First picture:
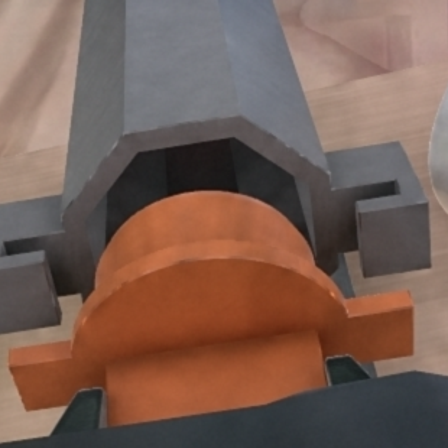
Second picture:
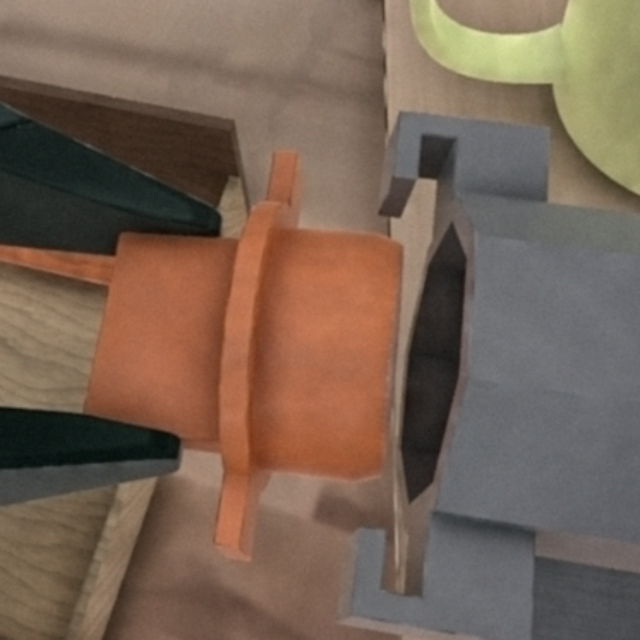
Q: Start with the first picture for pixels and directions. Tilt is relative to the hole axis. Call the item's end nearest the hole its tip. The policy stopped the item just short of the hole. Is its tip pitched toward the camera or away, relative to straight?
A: Its tip is pitched toward the camera.
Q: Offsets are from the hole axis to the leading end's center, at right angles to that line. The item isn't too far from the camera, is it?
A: Yes, it is.
